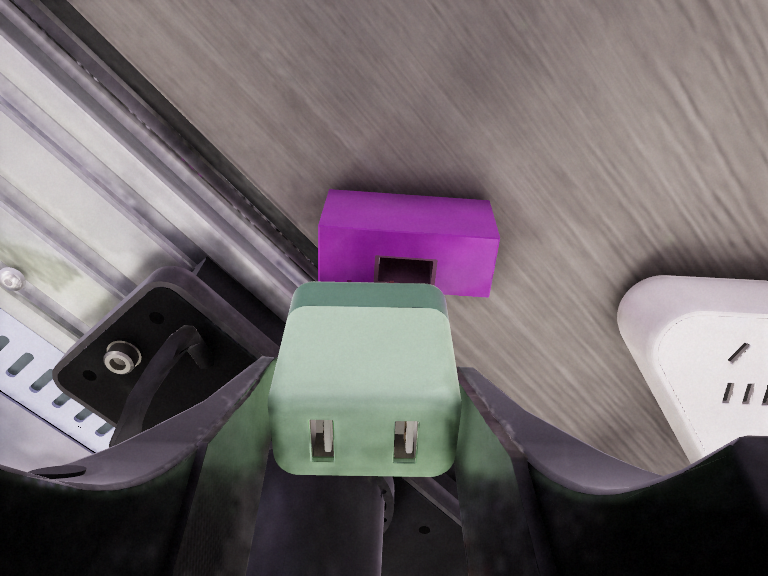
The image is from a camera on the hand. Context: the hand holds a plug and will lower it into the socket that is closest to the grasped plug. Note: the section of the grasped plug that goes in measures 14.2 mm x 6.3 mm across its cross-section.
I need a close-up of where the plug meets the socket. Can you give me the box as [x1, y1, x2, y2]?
[280, 220, 500, 440]
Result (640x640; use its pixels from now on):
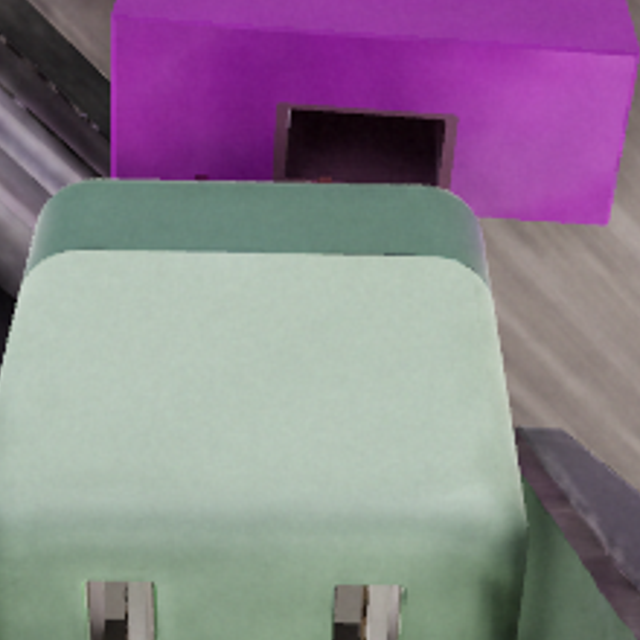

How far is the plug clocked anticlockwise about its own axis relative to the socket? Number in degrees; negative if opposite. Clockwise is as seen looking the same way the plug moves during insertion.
2.2

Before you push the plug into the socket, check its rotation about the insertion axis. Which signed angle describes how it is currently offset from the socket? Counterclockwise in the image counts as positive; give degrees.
+2.2°

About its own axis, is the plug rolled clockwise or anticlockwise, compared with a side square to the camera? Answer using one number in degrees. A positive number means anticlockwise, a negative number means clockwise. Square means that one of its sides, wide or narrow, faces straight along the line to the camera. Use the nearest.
1.5

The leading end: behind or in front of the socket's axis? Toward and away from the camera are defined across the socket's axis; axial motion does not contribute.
behind

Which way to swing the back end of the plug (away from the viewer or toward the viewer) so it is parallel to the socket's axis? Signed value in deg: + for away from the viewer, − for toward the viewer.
-0.6

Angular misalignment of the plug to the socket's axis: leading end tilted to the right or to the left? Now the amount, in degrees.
2.0 degrees left

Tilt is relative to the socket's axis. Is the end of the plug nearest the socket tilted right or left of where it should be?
left

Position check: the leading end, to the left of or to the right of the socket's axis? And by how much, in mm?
10 mm left

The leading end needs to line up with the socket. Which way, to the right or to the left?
right
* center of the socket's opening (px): (364, 148)
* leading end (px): (263, 197)
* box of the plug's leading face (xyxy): [194, 170, 332, 223]
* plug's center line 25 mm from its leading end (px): (257, 344)
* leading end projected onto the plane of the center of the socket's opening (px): (264, 186)
